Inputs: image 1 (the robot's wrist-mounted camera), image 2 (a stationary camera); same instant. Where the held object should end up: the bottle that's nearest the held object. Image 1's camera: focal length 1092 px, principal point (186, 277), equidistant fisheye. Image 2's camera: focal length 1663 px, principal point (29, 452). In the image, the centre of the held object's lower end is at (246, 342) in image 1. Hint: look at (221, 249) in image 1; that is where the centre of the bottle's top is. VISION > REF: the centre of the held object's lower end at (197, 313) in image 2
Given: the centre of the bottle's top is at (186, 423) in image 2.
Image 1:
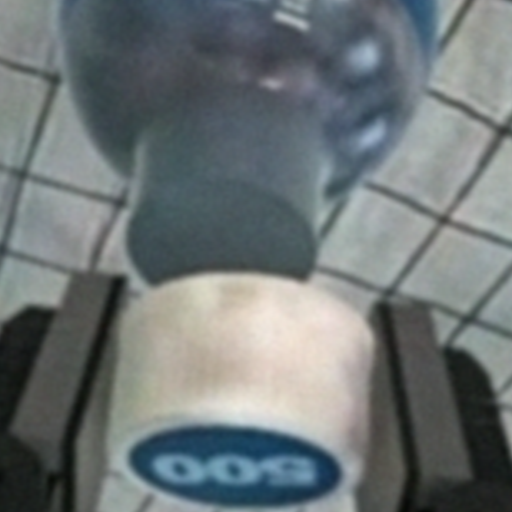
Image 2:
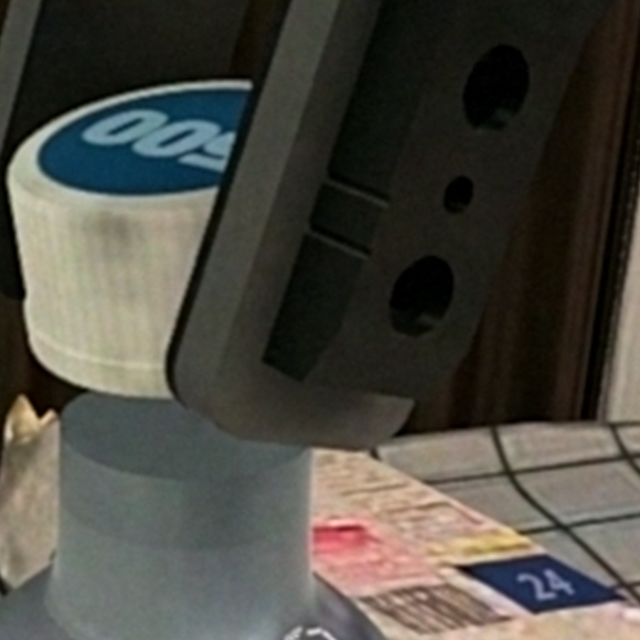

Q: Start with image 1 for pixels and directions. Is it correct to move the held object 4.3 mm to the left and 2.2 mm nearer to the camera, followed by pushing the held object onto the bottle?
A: No. Tilt the held object's rear end 10° nearer to the camera, pivoting on its leading end. Then make that move, and slide it straight on.
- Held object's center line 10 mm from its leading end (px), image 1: (239, 415)
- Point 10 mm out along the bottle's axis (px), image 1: (214, 307)
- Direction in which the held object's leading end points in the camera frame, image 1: [0.10, -0.84, 0.54]
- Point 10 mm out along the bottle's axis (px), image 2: (189, 328)
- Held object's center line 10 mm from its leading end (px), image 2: (186, 213)
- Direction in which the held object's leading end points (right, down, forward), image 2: [0.15, 0.85, 0.51]
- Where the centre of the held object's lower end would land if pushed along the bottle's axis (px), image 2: (193, 444)
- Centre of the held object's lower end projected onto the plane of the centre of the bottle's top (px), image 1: (253, 264)
